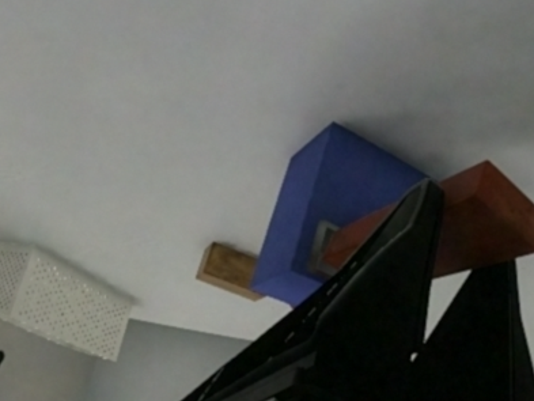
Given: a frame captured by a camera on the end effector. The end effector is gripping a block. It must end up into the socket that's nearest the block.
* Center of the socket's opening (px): [354, 262]
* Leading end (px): [353, 263]
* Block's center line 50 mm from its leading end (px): [431, 236]
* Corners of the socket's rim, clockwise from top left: [326, 226], [389, 256], [381, 296], [315, 268]
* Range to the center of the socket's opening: 22.2 cm
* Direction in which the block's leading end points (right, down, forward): [-0.54, 0.17, 0.83]
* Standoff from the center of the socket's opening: 5 mm
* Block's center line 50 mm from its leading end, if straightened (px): [430, 234]
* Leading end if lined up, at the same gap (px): [360, 259]
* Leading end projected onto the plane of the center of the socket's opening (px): [347, 266]
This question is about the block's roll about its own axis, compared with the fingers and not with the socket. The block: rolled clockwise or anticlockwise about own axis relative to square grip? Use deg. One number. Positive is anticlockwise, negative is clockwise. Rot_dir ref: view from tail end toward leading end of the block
2
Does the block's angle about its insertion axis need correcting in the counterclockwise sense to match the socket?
Yes.
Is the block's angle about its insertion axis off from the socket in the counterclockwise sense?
No.
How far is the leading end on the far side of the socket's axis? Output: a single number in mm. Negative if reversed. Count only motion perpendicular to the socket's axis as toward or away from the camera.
-4
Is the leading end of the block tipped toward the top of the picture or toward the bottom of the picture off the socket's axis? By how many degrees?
Up, 1°
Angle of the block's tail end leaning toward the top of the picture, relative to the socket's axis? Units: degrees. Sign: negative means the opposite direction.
-1
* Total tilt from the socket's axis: 1°
